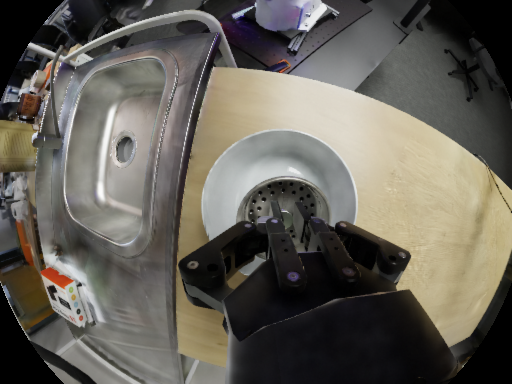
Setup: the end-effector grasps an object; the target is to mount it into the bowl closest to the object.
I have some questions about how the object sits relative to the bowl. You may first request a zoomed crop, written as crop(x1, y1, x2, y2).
crop(140, 50, 410, 320)
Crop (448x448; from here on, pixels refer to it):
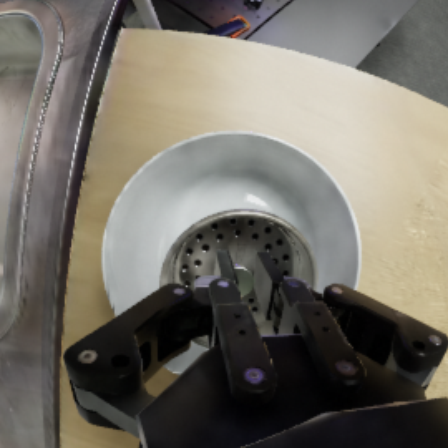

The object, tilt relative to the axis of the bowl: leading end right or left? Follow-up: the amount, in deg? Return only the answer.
left, 3°

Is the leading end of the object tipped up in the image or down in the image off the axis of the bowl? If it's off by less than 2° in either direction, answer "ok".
up

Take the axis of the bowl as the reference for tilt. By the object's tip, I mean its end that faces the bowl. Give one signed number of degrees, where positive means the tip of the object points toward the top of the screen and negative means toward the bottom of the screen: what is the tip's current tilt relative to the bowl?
14

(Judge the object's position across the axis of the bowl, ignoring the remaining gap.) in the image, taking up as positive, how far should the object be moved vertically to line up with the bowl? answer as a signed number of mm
-3.0 mm

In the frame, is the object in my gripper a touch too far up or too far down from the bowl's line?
up

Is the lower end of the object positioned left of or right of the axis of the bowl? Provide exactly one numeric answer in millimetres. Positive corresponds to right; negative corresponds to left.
0.7

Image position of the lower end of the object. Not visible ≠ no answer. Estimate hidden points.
[236, 270]

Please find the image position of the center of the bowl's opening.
[233, 266]

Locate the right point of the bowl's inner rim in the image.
[358, 266]

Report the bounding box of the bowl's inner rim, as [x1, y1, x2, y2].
[105, 134, 358, 383]

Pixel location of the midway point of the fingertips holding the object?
[240, 268]

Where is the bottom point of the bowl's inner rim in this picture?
[229, 383]

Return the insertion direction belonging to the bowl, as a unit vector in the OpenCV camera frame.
[0.10, -0.08, 0.99]

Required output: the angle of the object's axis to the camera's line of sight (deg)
26°

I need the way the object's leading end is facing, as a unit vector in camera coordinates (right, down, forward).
[0.04, -0.33, 0.94]

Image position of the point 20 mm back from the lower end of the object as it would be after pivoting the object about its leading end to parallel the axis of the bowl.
[238, 277]

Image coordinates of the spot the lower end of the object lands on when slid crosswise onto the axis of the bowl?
[235, 275]

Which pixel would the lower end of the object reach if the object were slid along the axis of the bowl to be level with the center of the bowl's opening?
[234, 262]
